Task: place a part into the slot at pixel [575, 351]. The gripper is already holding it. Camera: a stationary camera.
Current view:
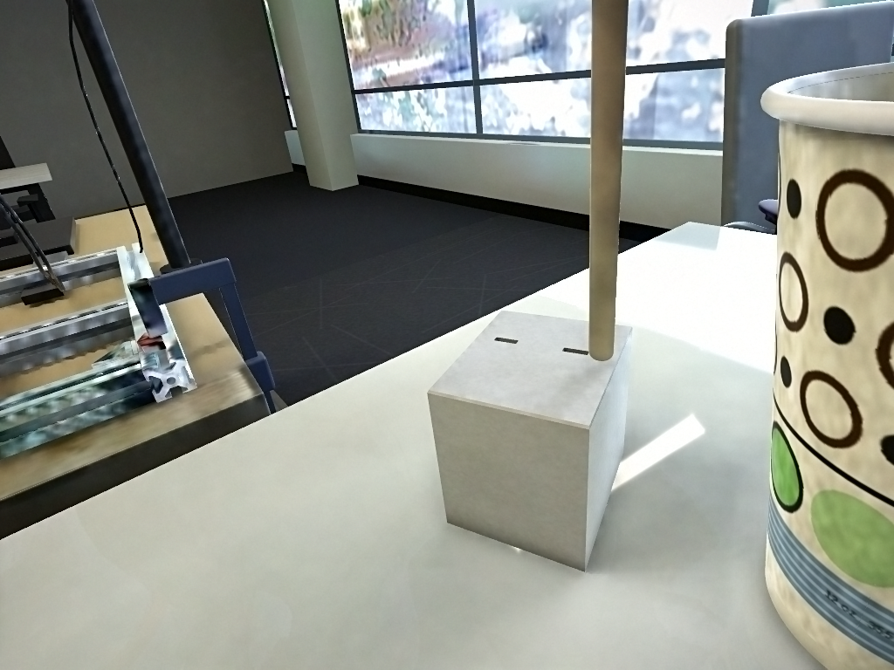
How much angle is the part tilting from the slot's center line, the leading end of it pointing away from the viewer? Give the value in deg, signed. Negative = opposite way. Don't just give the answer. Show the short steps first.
Leading end at (600, 360)
50 mm back along its center line: (605, 172)
If it were straight, that would be at (609, 167)
The difference has a component of 4.0 px toward the viewer
At about 0.95 px/mm, that's 4.0 / 0.95 = 4.2 mm
Its back end leans asin(4.2 / 50) = 5° that way, so its leading end points away from the viewer
Final answer: 5
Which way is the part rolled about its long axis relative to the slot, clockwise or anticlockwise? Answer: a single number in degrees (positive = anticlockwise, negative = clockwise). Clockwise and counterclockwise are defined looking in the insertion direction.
10
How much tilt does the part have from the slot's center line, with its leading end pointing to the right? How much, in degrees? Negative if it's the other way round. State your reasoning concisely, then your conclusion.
Leading end at (600, 360)
50 mm back along its center line: (605, 172)
If it were straight, that would be at (609, 167)
The difference has a component of 3.9 px to the left
At about 4.82 px/mm, that's 3.9 / 4.82 = 0.8 mm
Its back end leans asin(0.8 / 50) = 1° that way, so its leading end points to the right
Final answer: 1
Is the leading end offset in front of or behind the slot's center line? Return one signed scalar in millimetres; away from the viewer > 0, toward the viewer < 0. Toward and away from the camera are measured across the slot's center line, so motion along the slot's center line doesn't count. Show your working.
Leading end at (600, 360), slot at (575, 351)
Gap along the axis ≈ 1.2 mm
Pushed straight in, it lands at (600, 363)
Its miss has a component of 11.5 px toward the viewer
Scale that way ≈ 1.88 px/mm
Offset = 11.5 / 1.88 = 6.1 mm
Final answer: -6.1
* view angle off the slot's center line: 59°
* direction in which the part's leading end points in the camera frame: [0.14, 0.83, 0.54]
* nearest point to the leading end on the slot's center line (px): (575, 347)
